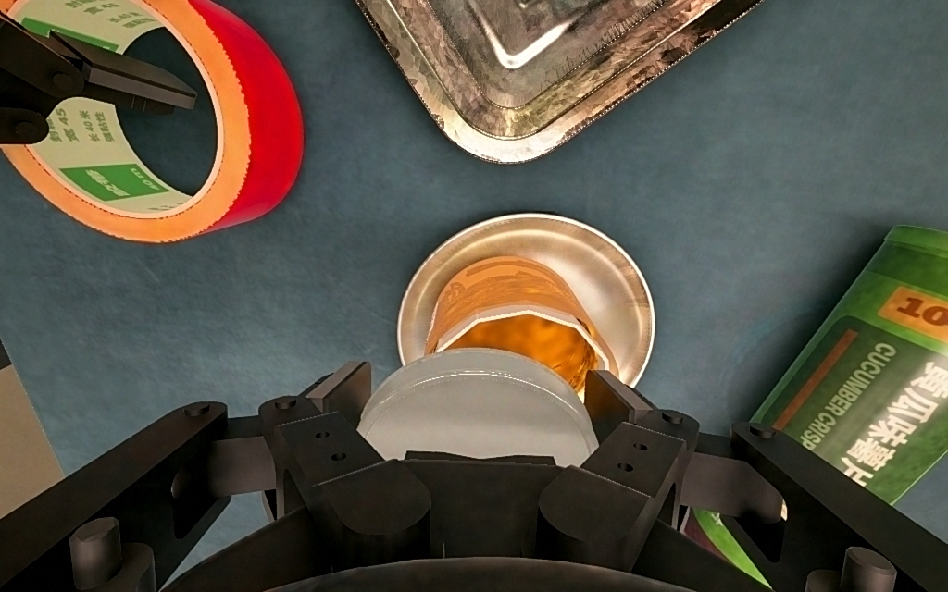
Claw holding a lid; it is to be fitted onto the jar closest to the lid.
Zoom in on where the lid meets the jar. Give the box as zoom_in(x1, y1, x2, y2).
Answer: zoom_in(240, 172, 660, 592)
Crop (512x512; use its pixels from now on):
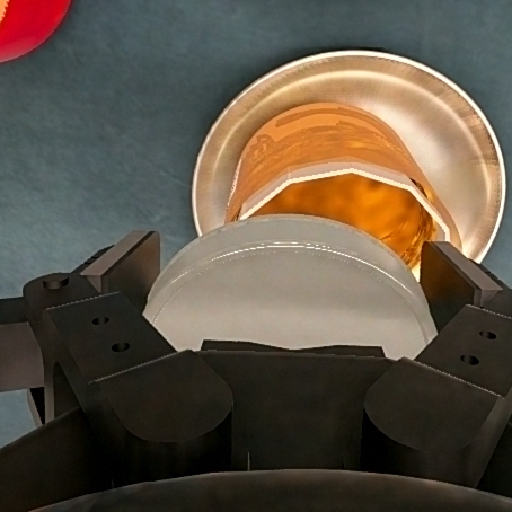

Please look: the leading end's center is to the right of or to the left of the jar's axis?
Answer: left

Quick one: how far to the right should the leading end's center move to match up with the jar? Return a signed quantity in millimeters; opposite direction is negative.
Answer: 18.0

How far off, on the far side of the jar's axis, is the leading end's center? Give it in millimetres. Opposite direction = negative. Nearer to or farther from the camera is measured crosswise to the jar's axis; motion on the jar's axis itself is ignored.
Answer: 5.4

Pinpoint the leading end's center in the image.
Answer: (286, 337)

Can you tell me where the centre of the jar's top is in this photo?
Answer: (339, 273)

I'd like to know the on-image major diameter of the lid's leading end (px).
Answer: 286 px

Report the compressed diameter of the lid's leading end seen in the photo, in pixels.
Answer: 223 px

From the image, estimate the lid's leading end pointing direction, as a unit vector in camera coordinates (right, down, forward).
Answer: [0.01, -0.38, 0.93]

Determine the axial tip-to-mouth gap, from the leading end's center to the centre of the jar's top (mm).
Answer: 22.2 mm

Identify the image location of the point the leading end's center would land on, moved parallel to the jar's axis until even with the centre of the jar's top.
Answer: (287, 289)

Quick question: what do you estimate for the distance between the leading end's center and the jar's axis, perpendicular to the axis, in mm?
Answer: 18.8 mm
